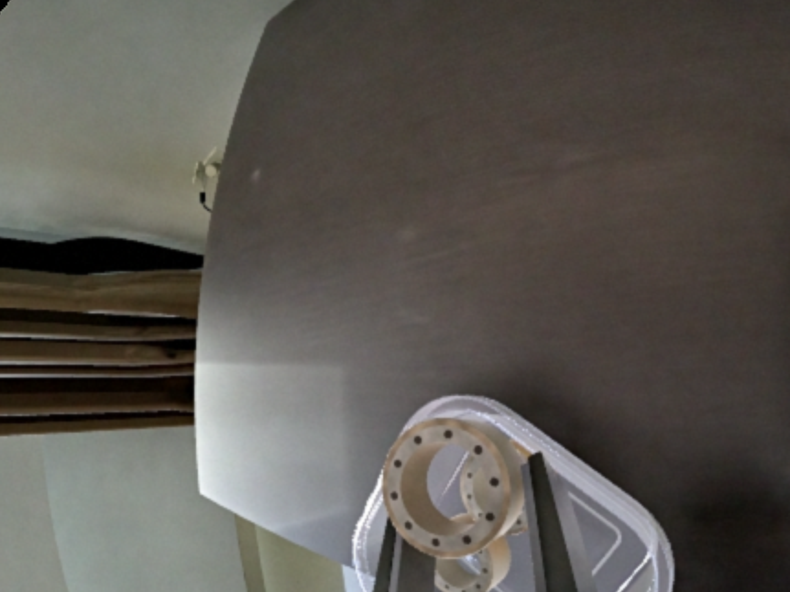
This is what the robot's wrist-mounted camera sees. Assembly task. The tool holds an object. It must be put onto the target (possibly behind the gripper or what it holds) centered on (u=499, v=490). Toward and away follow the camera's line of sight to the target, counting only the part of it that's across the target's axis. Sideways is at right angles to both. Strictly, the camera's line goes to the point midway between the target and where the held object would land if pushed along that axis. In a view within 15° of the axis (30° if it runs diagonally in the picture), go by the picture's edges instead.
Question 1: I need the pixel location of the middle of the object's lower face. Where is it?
(464, 482)

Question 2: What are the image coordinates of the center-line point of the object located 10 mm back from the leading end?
(452, 486)

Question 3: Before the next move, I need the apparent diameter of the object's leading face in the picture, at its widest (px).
126

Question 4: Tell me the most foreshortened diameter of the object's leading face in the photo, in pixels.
116

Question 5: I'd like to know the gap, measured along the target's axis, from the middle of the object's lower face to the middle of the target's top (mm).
44.8

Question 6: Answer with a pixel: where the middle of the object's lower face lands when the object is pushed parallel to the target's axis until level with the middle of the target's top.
(522, 461)

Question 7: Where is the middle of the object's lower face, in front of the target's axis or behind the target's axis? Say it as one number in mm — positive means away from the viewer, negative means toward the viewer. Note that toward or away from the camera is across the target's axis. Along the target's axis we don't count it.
-15.2

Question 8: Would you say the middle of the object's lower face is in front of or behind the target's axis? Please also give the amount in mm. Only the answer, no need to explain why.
15.2 mm in front

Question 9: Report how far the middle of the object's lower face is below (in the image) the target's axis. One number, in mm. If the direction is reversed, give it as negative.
-7.6

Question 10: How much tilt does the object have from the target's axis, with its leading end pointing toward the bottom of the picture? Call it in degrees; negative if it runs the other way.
1

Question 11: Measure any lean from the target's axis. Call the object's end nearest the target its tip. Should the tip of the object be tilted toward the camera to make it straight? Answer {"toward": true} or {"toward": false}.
{"toward": true}

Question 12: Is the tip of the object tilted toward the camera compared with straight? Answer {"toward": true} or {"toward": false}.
{"toward": false}
